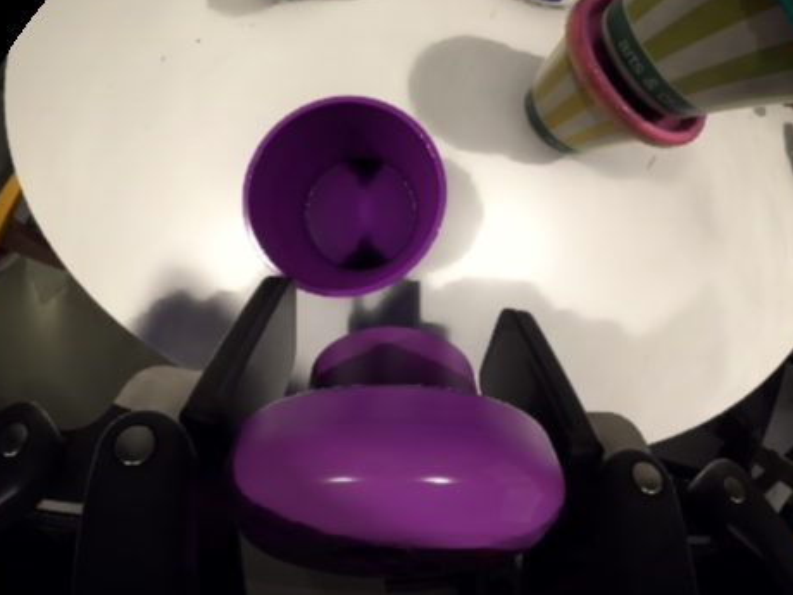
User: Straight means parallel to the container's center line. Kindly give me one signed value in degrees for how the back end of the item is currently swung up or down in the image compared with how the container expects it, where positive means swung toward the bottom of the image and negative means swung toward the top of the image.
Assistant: +25.9°
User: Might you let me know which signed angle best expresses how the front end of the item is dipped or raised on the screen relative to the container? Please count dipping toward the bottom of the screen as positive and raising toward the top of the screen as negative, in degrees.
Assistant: -25.9°
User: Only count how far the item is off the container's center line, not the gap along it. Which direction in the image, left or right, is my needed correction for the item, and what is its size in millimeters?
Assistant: Left, 9.7 mm
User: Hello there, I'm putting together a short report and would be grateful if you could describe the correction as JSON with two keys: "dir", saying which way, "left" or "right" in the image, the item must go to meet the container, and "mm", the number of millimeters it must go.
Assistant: {"dir": "left", "mm": 9.7}
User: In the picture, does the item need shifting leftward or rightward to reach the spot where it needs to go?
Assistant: It needs shifting leftward.
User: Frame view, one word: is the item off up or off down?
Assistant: down
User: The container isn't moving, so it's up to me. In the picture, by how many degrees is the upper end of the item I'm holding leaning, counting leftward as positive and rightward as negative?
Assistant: 2.1°
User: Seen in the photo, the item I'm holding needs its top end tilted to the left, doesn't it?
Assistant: No
